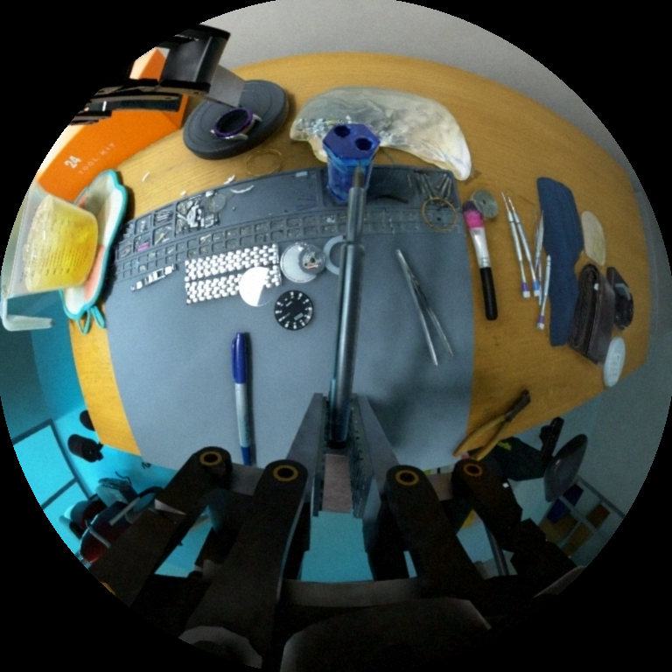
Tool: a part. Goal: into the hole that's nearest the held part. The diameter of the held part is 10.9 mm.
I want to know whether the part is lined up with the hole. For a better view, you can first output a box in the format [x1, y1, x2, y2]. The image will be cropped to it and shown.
[280, 350, 400, 470]
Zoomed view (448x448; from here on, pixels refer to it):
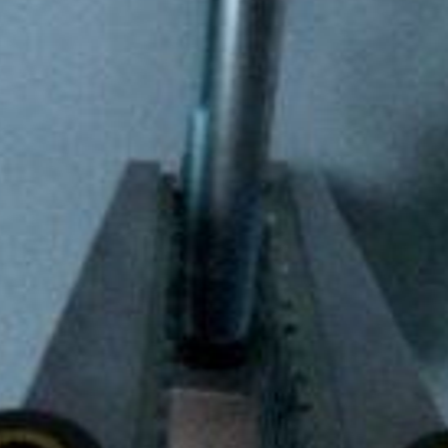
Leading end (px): [210, 323]
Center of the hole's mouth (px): [208, 343]
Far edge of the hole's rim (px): [211, 319]
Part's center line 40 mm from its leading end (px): [236, 58]
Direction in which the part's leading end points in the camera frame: [-0.08, 0.98, 0.18]
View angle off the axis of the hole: 56°

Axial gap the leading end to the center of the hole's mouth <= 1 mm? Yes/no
No
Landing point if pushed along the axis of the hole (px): [207, 350]
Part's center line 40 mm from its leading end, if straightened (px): [234, 55]
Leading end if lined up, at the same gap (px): [211, 317]

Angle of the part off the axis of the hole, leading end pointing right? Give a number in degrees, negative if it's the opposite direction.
0

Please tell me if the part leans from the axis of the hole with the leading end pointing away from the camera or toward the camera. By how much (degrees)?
Away, 2°

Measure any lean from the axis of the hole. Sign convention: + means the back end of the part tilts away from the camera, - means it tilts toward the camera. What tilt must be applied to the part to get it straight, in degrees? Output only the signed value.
+2
